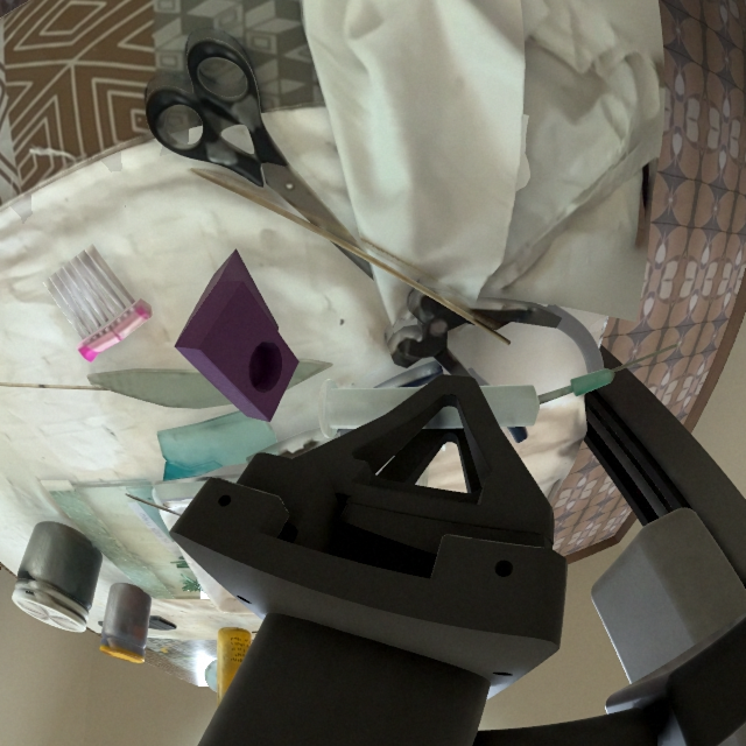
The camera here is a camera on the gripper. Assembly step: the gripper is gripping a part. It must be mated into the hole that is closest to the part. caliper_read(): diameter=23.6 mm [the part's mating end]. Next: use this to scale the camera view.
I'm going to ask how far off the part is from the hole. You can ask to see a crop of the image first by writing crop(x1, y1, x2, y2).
crop(190, 200, 610, 620)
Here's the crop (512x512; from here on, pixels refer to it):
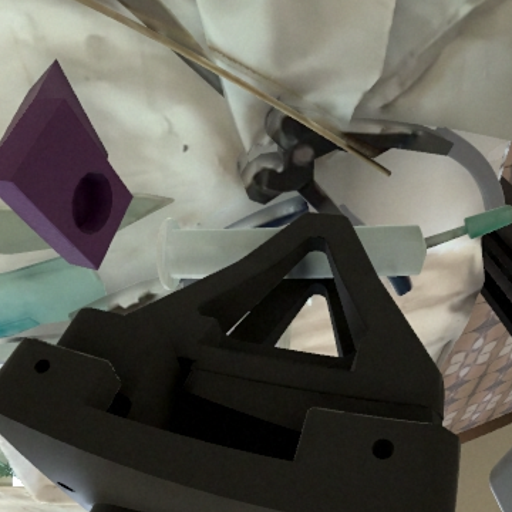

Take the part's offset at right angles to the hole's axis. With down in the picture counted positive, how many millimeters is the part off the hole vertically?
13.7 mm

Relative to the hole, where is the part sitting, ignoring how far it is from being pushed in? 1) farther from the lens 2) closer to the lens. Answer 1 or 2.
2

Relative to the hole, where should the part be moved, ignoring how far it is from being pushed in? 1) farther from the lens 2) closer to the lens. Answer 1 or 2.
1

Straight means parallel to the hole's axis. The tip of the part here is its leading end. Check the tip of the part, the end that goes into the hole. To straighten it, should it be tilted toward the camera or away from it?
Away from it

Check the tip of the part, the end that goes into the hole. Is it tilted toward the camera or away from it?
Toward the camera

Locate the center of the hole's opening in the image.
(93, 202)

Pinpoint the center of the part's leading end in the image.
(168, 253)

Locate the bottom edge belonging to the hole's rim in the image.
(88, 234)

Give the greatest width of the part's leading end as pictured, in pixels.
71

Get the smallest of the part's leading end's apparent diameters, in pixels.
23

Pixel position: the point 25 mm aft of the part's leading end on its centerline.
(242, 253)

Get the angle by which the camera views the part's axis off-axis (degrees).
71.2

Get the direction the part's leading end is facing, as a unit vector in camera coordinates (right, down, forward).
[-0.98, 0.03, 0.21]

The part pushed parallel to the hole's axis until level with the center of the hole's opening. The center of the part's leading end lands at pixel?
(74, 236)

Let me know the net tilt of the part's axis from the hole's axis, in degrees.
14.3
